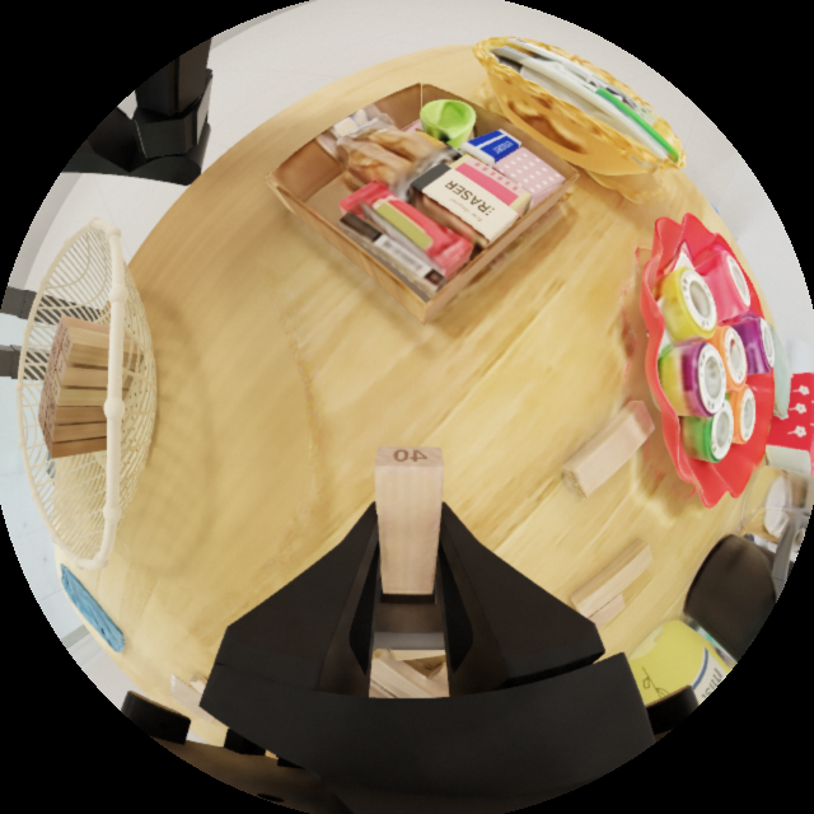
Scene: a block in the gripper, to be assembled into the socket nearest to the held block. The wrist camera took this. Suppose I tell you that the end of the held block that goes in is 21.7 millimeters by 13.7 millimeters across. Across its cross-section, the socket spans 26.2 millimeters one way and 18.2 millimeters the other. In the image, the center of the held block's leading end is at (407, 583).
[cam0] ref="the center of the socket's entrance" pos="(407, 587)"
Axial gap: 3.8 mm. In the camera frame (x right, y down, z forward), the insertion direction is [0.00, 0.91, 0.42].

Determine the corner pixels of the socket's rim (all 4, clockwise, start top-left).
(380, 570), (435, 571), (437, 604), (377, 603)

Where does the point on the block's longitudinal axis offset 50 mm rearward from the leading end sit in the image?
(409, 496)

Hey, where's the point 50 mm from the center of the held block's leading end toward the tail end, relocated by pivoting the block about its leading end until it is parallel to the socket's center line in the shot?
(408, 507)

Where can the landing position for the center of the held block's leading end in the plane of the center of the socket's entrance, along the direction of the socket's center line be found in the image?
(407, 587)

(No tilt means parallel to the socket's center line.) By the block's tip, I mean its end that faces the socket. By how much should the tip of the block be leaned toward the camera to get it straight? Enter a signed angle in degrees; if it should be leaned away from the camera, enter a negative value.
-7°

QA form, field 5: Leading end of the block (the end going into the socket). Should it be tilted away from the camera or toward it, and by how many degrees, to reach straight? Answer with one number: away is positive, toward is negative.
7°
